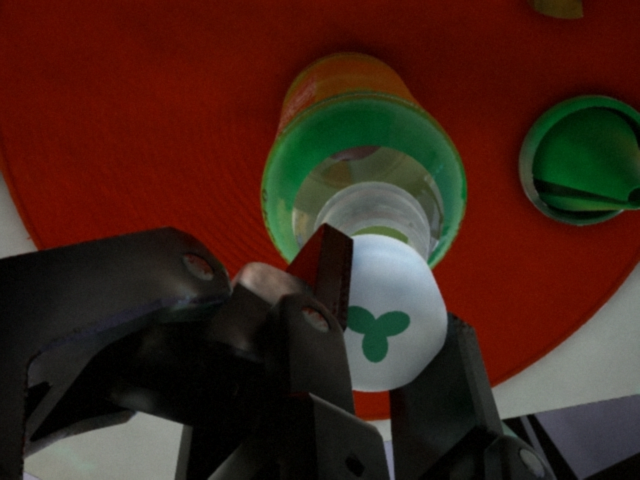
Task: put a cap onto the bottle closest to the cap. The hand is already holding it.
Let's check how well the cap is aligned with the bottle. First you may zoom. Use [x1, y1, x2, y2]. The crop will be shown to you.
[180, 110, 450, 380]
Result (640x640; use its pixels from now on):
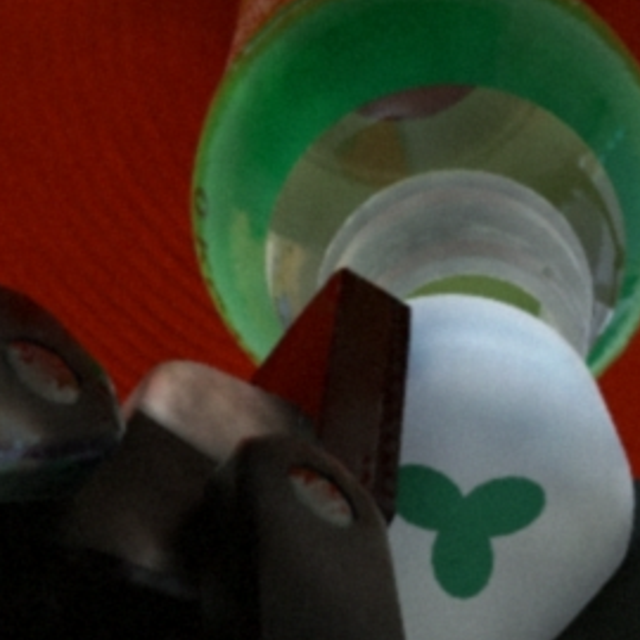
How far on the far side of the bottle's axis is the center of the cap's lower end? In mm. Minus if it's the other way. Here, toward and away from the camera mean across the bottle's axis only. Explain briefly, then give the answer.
Leading end at (445, 443), bottle at (467, 366)
Gap along the axis ≈ 21.6 mm
Pushed straight on, it lands at (432, 355)
Its miss has a component of 17.0 px towards the camera
Scale that way ≈ 8.57 px/mm
Offset = 17.0 / 8.57 = 2.0 mm
Answer: -2.0
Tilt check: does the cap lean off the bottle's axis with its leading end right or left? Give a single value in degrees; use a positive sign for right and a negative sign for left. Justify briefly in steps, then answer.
Leading end at (445, 443)
10 mm back along its center line: (454, 488)
If it were straight, that would be at (453, 492)
The difference has a component of 1.4 px right
At about 11.26 px/mm, that's 1.4 / 11.26 = 0.1 mm
Its back end leans asin(0.1 / 10) = 1° that way, so its leading end points left
Answer: -1
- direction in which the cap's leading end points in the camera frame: [-0.01, -0.33, 0.95]
